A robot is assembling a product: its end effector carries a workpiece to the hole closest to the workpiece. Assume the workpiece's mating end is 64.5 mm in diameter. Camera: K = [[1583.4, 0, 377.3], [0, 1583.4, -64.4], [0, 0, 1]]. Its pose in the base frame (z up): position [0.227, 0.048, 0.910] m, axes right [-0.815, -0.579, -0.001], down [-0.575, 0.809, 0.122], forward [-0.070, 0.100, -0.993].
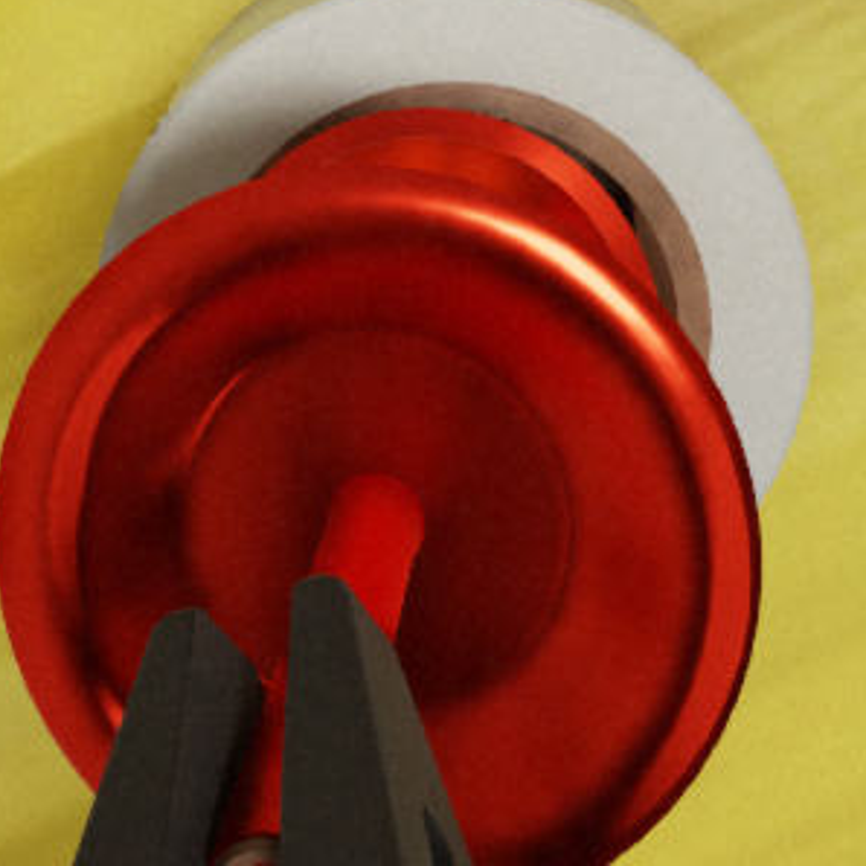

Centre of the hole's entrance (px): (453, 334)
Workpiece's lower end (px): (430, 332)
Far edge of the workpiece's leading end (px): (451, 557)
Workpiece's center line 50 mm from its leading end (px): (393, 457)
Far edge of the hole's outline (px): (475, 546)
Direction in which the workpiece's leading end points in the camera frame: [0.11, -0.03, 0.99]
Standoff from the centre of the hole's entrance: 5.6 mm
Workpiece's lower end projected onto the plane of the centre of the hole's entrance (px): (428, 318)
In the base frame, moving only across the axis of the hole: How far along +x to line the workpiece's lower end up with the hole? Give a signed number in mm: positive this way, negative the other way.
-4.4
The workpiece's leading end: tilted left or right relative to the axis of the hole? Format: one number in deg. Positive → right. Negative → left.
6
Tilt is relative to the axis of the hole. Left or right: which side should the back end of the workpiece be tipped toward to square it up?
Right
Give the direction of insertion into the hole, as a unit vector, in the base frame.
[0.00, 0.00, -1.00]
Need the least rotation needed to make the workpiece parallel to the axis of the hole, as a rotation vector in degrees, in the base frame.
[-1, -8, 0]
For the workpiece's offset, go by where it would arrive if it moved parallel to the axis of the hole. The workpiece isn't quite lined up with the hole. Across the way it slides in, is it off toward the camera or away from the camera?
toward
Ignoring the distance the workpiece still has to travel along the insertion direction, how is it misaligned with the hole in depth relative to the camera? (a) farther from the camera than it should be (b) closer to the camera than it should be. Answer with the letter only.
b
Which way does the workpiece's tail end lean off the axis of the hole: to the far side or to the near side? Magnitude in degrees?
Near side, 6°
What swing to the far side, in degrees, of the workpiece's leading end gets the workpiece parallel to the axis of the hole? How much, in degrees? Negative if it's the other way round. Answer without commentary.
-6
